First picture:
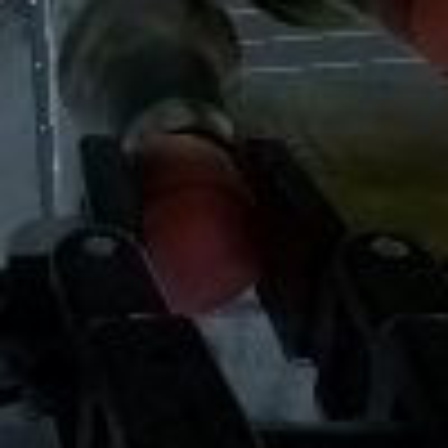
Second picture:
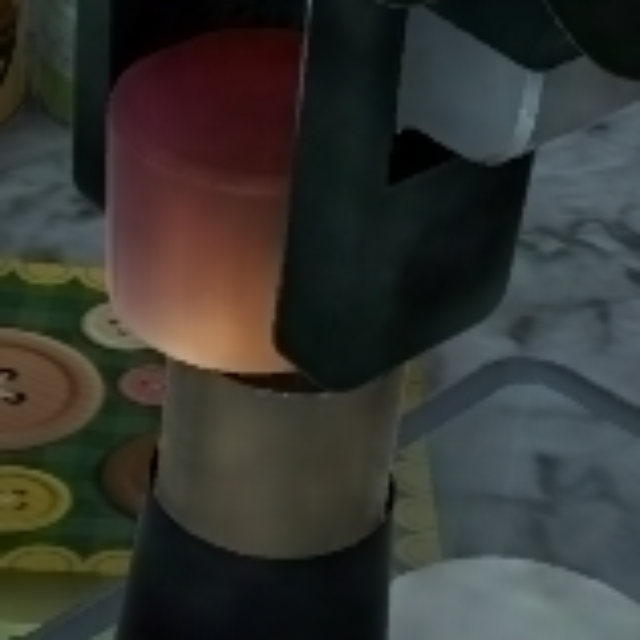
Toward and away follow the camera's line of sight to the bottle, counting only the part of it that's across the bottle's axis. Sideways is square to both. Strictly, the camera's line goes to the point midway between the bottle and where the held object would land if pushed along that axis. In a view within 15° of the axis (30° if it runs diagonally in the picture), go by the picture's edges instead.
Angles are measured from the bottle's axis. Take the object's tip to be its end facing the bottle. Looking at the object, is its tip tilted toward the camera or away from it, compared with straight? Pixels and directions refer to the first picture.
toward

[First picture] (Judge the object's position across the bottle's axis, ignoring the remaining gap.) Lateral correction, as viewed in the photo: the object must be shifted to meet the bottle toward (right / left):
Right

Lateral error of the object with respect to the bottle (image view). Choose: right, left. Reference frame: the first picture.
Left
